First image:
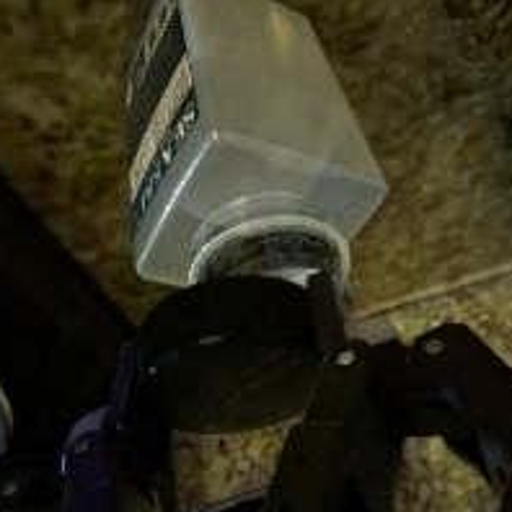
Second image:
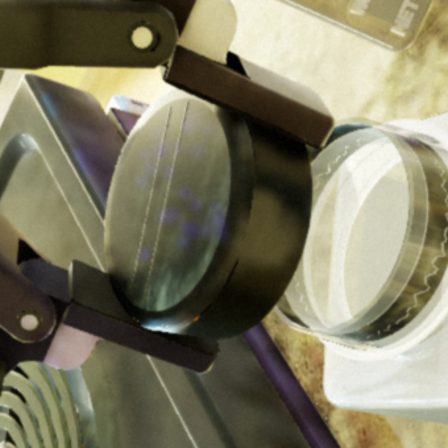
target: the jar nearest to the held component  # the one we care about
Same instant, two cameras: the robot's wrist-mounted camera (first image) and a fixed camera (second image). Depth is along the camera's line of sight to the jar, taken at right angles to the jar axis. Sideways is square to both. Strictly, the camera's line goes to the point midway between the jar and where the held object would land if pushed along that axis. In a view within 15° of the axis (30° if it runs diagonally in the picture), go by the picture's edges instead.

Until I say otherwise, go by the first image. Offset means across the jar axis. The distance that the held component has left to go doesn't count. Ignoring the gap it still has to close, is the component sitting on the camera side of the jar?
Yes
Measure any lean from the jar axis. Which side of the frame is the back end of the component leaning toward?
Left
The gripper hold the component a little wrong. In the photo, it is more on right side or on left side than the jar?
Left side
